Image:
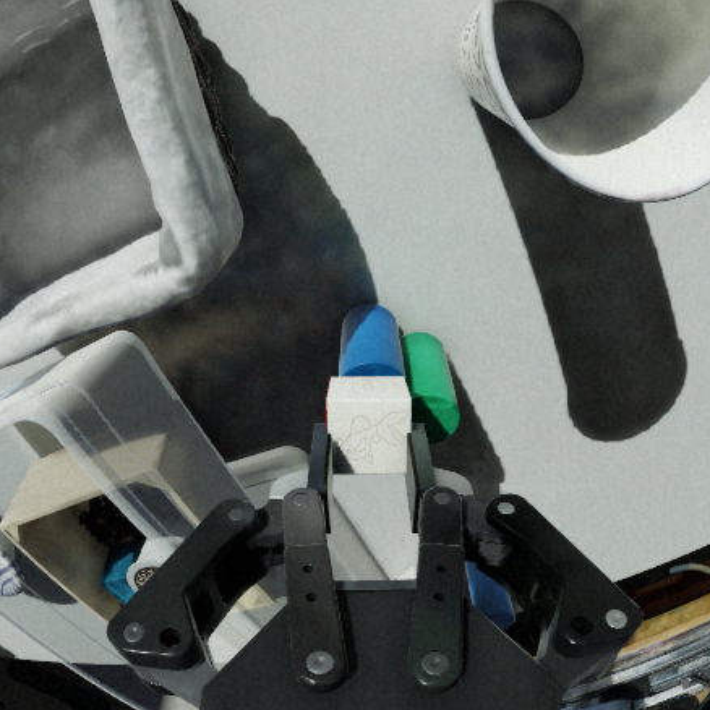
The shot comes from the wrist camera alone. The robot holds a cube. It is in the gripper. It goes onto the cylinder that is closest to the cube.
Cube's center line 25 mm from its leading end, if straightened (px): (368, 449)
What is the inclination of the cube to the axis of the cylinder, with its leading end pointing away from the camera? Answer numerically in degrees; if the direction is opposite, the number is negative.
+17
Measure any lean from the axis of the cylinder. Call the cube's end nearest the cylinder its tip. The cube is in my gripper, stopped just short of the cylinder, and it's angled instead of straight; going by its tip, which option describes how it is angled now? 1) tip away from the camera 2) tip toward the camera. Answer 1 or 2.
1
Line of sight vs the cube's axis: 20°
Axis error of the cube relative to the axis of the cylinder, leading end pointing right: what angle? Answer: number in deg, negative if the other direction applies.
-1
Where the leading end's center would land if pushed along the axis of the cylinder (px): (367, 399)
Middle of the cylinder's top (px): (372, 391)
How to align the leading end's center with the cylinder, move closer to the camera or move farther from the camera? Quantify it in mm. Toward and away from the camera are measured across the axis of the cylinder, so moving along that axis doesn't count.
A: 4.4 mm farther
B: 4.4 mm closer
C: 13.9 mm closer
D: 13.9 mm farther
B
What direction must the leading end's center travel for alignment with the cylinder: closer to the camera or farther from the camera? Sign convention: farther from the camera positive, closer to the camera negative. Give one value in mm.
-4.4
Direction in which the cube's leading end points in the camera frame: [-0.05, -0.27, 0.96]
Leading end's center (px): (368, 410)
